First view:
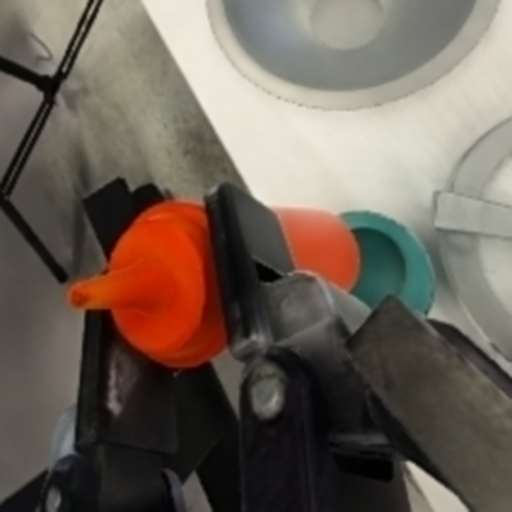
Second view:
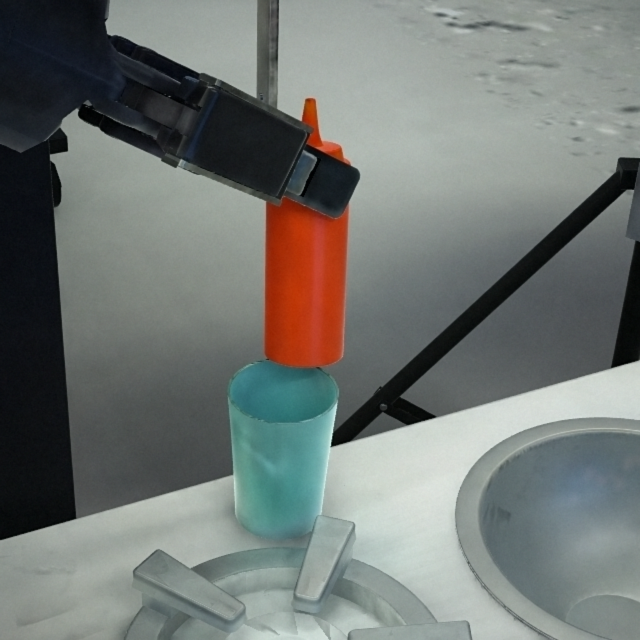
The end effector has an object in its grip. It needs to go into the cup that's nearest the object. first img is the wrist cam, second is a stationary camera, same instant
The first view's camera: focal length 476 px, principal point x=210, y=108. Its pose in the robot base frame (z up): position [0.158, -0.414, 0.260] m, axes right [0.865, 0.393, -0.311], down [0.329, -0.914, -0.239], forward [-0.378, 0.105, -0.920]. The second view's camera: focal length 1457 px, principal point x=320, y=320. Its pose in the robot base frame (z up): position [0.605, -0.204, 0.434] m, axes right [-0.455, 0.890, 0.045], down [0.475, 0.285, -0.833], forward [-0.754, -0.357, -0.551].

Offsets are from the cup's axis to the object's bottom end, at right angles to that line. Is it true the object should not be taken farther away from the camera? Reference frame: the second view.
Yes
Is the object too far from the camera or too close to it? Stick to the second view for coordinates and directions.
Too far from the camera, by 16.7 mm.
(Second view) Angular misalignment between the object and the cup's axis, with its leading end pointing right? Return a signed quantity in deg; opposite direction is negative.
1
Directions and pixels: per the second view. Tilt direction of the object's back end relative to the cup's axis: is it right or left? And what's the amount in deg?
1° left
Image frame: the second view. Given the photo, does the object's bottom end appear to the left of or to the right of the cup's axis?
Right
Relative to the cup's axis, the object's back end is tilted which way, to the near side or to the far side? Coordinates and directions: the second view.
Far side
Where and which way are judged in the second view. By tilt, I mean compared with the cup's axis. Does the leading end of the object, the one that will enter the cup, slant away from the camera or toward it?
toward
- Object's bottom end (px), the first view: x=313, y=255
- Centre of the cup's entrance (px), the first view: x=364, y=276
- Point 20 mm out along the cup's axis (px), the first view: x=363, y=281
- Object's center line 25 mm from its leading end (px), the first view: x=284, y=260
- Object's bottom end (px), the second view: x=303, y=354
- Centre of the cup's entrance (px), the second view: x=283, y=390
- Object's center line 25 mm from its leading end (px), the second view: x=305, y=299
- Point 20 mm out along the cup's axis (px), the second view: x=284, y=351
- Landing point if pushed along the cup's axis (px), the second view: x=303, y=368
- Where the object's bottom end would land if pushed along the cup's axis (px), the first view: x=315, y=254
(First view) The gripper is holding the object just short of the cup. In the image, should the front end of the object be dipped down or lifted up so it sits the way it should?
down
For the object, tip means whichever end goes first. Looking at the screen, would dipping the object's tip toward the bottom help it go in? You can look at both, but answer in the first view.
Yes
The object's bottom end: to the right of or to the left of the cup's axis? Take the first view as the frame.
Left
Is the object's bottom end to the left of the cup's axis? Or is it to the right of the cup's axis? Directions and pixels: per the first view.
Left
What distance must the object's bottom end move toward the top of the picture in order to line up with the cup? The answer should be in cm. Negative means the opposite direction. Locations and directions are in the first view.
-0.75
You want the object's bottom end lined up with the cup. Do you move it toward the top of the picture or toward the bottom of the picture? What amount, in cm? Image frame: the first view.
0.75 cm down
